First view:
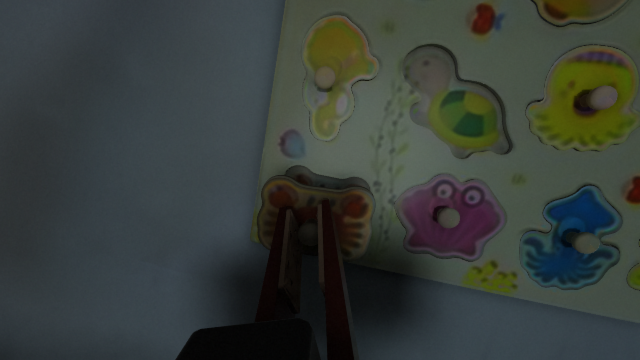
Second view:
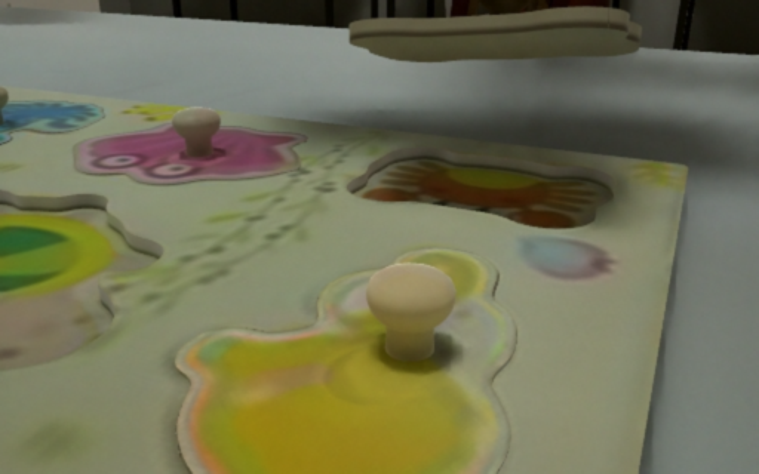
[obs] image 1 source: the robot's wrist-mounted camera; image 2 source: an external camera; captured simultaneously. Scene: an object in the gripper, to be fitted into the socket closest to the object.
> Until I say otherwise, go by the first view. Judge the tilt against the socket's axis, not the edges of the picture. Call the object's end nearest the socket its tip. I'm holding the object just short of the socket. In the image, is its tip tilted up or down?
Up

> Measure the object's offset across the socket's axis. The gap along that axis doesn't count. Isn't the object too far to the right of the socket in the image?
No

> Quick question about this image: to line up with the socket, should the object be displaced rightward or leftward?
It should be displaced rightward.

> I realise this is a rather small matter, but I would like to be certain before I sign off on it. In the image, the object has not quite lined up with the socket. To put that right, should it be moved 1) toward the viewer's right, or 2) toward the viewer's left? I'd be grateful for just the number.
1

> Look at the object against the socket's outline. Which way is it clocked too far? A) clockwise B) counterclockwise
B

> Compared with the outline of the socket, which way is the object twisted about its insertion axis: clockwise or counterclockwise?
It's twisted counterclockwise.

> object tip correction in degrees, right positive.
3
